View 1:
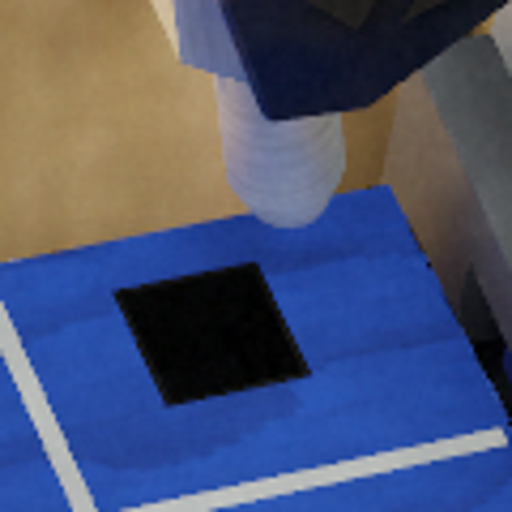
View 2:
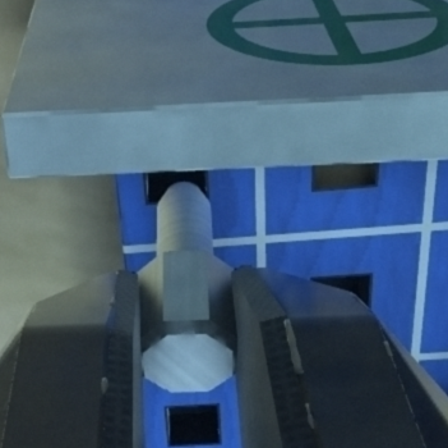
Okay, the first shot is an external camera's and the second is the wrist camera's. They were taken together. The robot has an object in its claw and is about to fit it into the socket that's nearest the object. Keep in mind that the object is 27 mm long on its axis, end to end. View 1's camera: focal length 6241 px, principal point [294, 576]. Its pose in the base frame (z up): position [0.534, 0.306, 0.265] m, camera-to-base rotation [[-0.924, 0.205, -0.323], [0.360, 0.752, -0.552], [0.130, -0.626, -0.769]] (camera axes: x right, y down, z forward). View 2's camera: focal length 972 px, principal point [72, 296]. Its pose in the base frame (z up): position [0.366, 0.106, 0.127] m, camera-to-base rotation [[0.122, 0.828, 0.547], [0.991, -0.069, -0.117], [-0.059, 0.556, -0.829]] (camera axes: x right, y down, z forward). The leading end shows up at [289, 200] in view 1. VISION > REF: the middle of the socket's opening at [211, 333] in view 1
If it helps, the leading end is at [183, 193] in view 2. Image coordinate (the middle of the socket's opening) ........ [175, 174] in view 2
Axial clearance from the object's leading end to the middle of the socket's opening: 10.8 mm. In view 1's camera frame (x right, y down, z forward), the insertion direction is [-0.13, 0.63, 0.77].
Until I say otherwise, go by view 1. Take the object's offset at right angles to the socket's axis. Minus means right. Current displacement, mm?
-2.8 mm

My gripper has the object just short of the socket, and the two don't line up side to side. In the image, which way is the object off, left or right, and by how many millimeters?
Right, 2.8 mm

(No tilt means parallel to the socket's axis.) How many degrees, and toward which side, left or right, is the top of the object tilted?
11.2 degrees, left

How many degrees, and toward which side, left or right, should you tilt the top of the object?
11.2 degrees, right
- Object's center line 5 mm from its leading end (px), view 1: [282, 139]
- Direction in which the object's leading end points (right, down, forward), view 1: [0.07, 0.59, 0.80]
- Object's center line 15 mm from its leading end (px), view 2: [185, 281]
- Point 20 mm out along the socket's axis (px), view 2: [180, 252]
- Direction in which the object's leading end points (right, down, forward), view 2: [0.06, -0.72, 0.70]
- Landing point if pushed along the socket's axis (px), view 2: [180, 154]
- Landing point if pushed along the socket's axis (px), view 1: [263, 335]

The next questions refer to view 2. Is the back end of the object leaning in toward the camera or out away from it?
away
